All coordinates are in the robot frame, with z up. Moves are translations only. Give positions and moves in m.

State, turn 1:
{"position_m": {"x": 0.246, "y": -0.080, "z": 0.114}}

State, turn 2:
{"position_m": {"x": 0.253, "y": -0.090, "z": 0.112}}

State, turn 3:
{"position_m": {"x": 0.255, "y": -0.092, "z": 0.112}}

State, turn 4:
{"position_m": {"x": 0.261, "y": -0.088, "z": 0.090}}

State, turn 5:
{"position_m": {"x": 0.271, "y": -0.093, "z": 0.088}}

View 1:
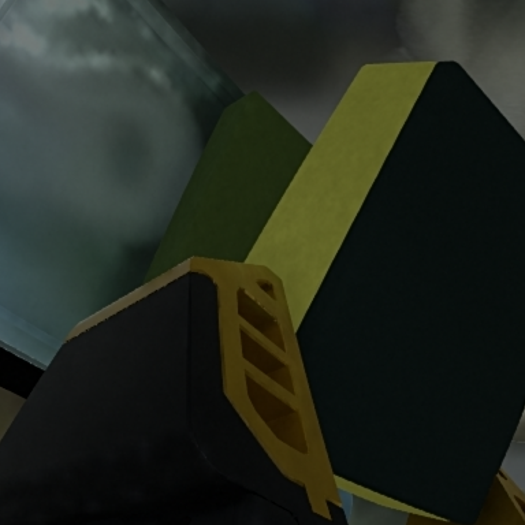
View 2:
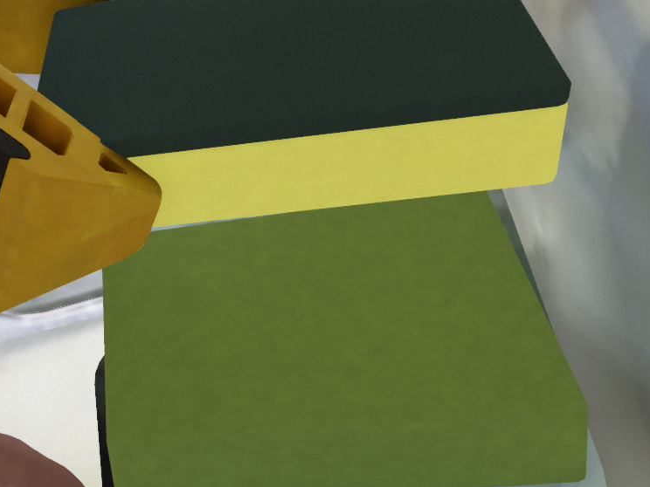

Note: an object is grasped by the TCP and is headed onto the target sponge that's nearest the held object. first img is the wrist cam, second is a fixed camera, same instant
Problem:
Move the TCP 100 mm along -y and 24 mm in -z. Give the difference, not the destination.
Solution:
{"x": 0.000, "y": -0.100, "z": -0.024}
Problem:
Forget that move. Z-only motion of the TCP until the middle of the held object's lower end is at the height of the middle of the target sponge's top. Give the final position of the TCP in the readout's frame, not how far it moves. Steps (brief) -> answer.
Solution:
Now at {"x": 0.271, "y": -0.093, "z": 0.088}
Move by {"x": 0.000, "y": 0.000, "z": -0.049}
x: 0.271 + 0.000 = 0.271
y: -0.093 + 0.000 = -0.093
z: 0.088 - 0.049 = 0.039
=> {"x": 0.271, "y": -0.093, "z": 0.039}
